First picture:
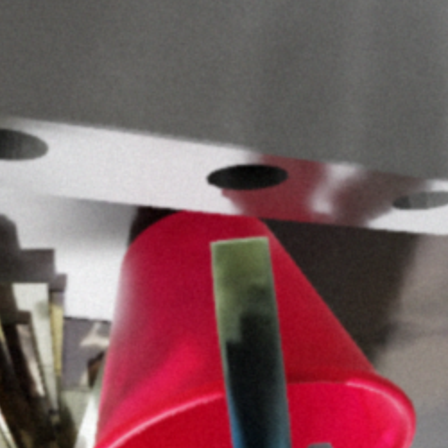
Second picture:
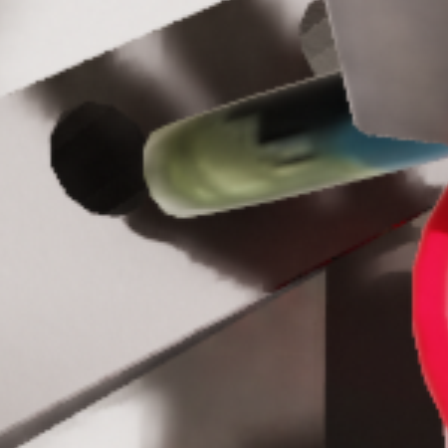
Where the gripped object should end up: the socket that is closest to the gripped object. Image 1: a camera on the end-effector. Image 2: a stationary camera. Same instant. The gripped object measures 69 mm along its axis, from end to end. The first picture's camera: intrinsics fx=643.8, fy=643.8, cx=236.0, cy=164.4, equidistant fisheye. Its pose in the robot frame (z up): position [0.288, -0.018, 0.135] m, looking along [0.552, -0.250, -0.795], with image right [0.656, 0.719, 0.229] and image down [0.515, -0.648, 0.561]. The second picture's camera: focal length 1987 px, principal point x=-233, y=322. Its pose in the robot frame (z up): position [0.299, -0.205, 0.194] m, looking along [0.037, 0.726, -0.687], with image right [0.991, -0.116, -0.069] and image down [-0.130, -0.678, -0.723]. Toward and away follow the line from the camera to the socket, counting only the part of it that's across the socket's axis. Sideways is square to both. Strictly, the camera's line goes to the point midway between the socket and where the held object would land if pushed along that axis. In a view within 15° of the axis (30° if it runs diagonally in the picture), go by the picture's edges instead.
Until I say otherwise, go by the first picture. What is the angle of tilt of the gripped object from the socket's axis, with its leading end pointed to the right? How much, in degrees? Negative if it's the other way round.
-5
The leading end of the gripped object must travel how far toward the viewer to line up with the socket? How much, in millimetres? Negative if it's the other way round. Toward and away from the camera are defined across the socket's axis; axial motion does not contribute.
+5.2
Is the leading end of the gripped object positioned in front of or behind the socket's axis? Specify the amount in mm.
Behind, 5.2 mm
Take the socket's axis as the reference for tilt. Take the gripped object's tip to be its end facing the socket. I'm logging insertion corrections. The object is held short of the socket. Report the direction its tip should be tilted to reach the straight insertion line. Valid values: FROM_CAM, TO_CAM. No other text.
FROM_CAM
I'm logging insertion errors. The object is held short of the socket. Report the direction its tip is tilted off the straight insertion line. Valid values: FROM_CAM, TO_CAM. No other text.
TO_CAM
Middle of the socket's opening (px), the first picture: x=247, y=178
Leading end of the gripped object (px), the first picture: x=239, y=239
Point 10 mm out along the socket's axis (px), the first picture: x=249, y=241
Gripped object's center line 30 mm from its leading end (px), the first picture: x=259, y=417
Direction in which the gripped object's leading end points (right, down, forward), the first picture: [-0.11, -0.99, 0.04]
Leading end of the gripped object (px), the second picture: x=173, y=172
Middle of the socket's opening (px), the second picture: x=102, y=159
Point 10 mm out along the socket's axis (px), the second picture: x=148, y=125
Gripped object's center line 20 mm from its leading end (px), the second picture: x=330, y=130
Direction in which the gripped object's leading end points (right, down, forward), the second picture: [-0.58, 0.14, 0.80]
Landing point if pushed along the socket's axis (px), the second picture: x=133, y=199
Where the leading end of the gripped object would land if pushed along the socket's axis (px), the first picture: x=237, y=188
